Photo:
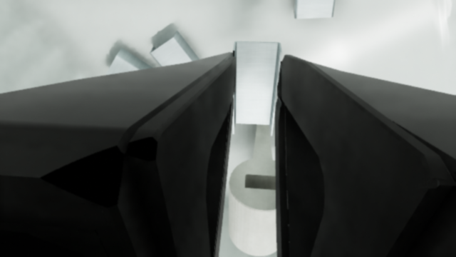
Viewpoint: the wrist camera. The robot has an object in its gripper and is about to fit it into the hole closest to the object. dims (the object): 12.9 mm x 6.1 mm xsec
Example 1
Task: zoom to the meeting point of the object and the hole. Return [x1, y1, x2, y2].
[170, 30, 380, 240]
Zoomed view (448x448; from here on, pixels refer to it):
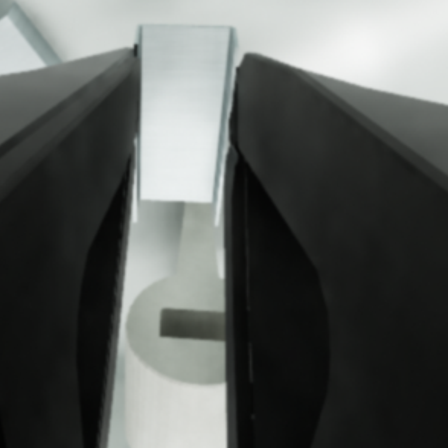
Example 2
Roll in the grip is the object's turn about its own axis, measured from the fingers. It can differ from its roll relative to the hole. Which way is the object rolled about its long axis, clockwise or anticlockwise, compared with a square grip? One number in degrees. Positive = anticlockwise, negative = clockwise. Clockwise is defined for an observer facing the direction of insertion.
0.0
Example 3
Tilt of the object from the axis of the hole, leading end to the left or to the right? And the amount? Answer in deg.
0.8° right
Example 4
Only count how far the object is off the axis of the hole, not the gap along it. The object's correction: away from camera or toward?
Toward the camera.
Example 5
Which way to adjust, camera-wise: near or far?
Near.
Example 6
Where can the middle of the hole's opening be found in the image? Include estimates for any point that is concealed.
[198, 324]
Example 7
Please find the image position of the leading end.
[175, 211]
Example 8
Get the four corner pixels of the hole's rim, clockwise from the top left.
[160, 307], [235, 312], [237, 342], [159, 336]
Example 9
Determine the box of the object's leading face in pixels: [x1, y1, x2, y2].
[133, 197, 218, 226]
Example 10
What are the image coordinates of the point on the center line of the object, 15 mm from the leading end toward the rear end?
[180, 130]
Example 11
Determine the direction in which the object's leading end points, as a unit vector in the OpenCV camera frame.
[0.01, 0.77, 0.64]
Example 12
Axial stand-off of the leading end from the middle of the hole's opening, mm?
24.2 mm
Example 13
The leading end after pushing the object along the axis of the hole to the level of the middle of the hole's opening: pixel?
[168, 313]
